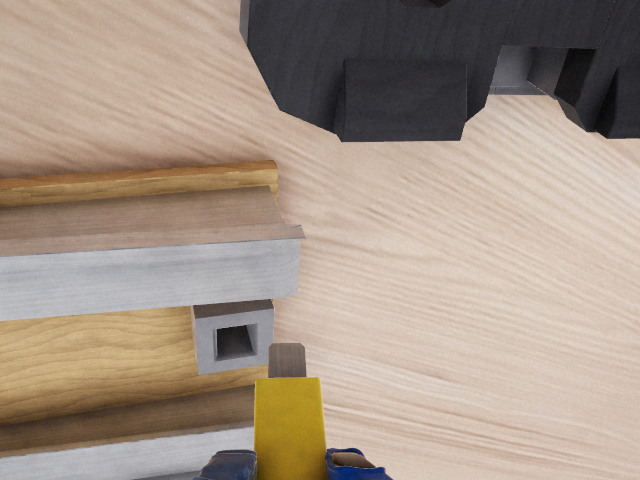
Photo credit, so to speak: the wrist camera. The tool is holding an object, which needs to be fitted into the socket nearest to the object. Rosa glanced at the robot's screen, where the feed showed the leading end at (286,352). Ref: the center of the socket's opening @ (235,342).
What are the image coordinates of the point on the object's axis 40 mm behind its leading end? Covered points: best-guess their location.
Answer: (289,455)
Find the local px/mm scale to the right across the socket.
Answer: 2.8
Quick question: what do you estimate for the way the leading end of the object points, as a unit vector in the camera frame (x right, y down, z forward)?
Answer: [-0.07, -0.59, 0.80]
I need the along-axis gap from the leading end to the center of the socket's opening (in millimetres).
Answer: 17.9 mm
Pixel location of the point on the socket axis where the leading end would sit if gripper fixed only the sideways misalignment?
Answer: (244,379)
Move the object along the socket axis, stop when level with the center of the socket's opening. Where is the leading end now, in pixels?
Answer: (274,317)
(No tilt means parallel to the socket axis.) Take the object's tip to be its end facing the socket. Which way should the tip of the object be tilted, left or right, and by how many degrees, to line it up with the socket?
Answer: Left, 12 degrees
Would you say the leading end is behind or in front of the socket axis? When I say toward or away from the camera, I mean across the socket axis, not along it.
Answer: In front
